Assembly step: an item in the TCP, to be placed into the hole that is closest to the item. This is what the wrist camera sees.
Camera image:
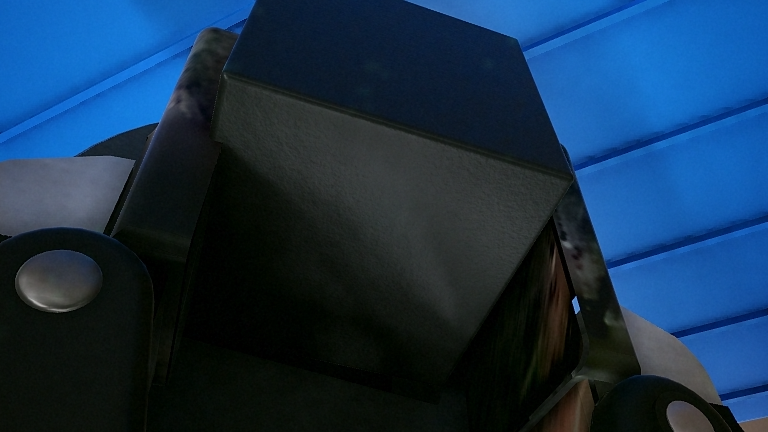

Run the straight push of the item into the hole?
No. Turn the item 3° clockwise, as seen from its tail end. Then guide it straight in.

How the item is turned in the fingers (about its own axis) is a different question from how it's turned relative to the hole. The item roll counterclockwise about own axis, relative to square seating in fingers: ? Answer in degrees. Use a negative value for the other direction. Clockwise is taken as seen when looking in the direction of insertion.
-1

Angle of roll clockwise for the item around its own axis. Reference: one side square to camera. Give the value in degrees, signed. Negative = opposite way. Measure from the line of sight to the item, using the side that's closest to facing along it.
-9
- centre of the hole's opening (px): x=319, y=267
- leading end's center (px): x=323, y=265
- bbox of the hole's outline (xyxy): [146, 161, 439, 406]
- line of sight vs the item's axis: 48°
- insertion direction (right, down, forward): [-0.33, 0.75, 0.58]
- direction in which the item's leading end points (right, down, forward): [-0.32, 0.75, 0.58]

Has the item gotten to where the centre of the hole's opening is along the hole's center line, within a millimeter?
yes
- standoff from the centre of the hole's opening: 0.6 mm
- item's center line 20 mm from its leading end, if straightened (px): x=365, y=156
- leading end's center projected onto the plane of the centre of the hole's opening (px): x=322, y=268
